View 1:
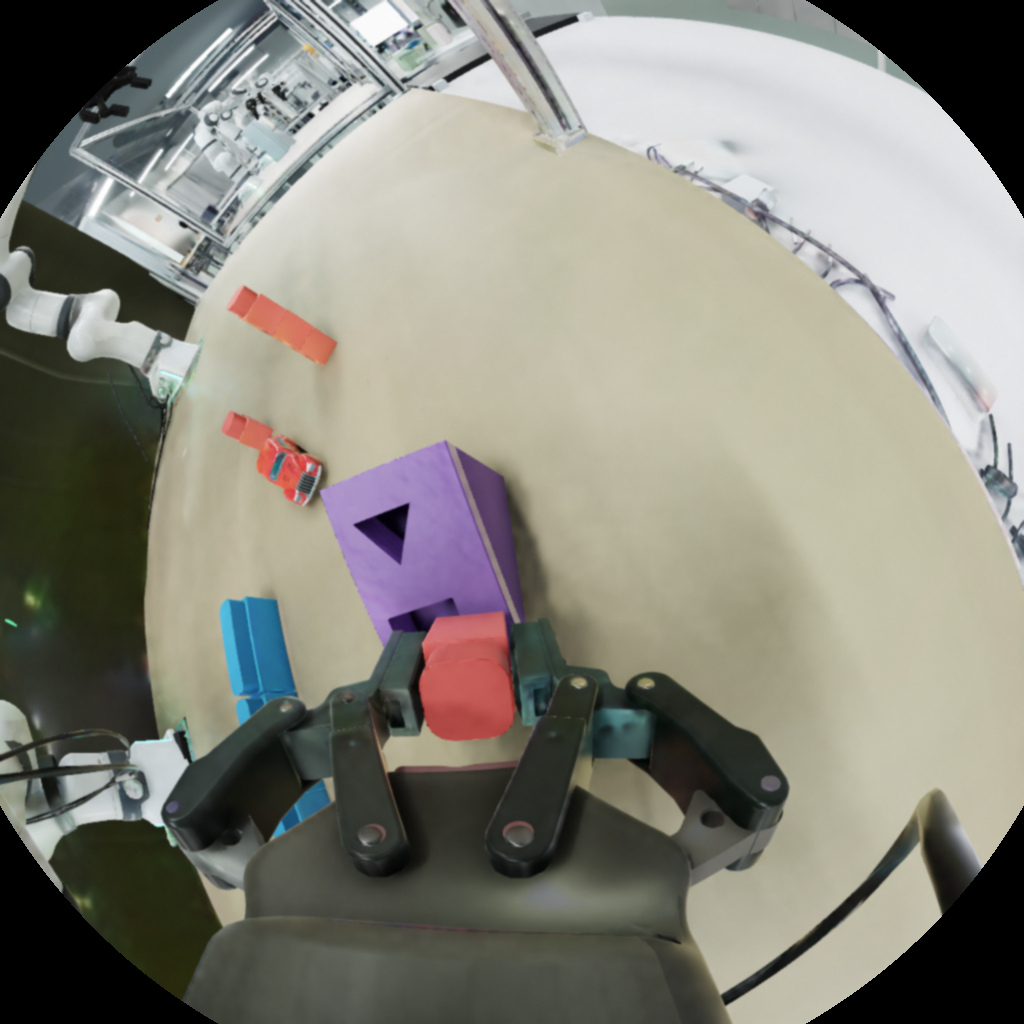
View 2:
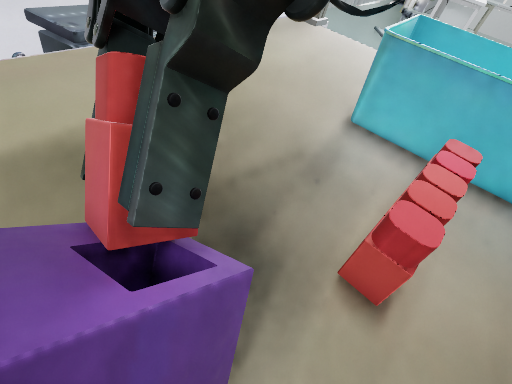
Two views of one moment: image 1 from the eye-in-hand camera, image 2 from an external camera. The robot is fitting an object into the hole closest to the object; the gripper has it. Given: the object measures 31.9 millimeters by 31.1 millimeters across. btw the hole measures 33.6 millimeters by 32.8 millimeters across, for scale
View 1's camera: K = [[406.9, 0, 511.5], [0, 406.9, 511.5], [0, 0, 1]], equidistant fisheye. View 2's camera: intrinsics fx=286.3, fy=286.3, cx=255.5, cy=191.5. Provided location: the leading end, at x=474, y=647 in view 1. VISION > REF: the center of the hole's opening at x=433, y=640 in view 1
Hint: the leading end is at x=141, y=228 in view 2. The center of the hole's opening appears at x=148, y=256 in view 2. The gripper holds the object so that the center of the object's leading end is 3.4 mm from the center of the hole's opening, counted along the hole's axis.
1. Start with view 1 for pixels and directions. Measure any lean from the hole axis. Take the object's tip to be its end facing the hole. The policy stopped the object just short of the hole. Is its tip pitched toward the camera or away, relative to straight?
Its tip is pitched away from the camera.
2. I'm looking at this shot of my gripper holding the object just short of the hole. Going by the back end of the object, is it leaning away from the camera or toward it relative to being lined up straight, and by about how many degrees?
Toward the camera, 7°
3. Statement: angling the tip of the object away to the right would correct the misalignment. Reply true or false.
false
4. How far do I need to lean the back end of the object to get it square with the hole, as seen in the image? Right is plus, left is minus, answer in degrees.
2°
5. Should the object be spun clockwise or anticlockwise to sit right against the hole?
anticlockwise
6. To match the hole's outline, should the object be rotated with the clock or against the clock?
against
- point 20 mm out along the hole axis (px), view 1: x=427, y=659
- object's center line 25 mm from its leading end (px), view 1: x=471, y=666
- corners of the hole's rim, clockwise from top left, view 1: x=387, y=619, x=452, y=597, x=479, y=660, x=416, y=679
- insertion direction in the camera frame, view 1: [-0.06, -0.10, 0.99]
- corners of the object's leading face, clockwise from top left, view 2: x=84, y=220, x=163, y=212, x=198, y=235, x=107, y=251
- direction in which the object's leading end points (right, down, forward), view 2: [-0.12, 0.97, 0.20]
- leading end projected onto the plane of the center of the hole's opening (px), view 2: x=139, y=236
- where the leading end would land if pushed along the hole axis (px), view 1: x=474, y=644
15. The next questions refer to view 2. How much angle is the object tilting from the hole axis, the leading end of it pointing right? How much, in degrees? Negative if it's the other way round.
7
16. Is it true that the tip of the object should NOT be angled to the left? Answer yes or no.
no
